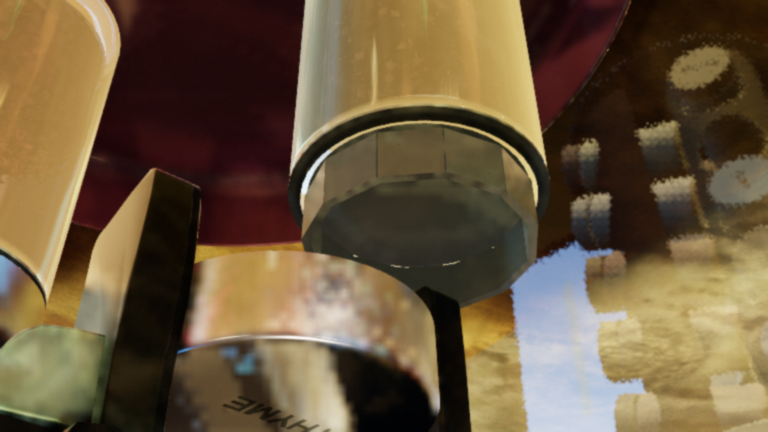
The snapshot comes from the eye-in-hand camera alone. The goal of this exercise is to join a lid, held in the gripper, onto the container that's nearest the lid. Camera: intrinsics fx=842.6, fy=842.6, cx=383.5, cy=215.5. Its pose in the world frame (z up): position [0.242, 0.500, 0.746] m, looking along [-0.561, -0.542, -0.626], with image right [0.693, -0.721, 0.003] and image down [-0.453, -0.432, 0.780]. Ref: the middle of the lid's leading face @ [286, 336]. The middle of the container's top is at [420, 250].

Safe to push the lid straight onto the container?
No. Move the lid 20.2 mm to the right. Then guide it straight on.
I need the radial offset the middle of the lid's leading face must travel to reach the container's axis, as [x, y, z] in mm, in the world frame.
[13.7, -14.8, 0.0]
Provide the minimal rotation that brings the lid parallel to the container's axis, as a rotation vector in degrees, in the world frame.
[-1, 0, 0]
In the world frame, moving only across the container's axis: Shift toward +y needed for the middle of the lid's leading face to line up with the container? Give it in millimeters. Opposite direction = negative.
-14.8
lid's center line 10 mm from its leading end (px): [282, 399]
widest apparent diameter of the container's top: 236 px
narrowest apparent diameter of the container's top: 140 px
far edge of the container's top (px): [413, 314]
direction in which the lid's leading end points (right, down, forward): [-0.03, -0.79, 0.62]
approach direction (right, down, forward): [0.00, -0.78, 0.63]
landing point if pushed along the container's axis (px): [293, 249]
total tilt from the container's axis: 1.5 degrees
